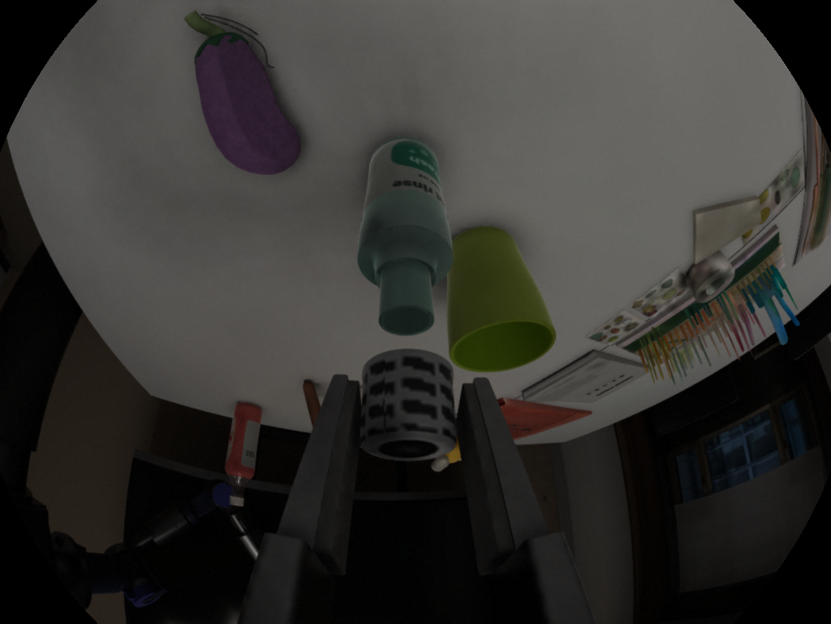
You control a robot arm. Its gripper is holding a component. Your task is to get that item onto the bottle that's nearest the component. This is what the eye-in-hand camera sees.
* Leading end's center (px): [407, 375]
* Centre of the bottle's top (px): [406, 321]
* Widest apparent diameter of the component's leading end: 91 px
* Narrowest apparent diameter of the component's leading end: 48 px
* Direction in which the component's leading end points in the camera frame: [-0.02, -0.72, 0.69]
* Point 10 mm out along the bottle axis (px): [406, 346]
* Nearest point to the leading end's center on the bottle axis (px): [407, 384]
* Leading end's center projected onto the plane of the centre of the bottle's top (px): [406, 310]
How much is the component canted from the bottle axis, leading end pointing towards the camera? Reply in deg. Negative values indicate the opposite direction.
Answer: -8.3
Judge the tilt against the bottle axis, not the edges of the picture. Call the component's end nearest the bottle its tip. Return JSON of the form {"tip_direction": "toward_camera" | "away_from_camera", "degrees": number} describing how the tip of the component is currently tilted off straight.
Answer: {"tip_direction": "away_from_camera", "degrees": 8.3}
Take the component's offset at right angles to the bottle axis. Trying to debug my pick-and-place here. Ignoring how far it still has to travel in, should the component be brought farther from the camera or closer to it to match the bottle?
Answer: Farther
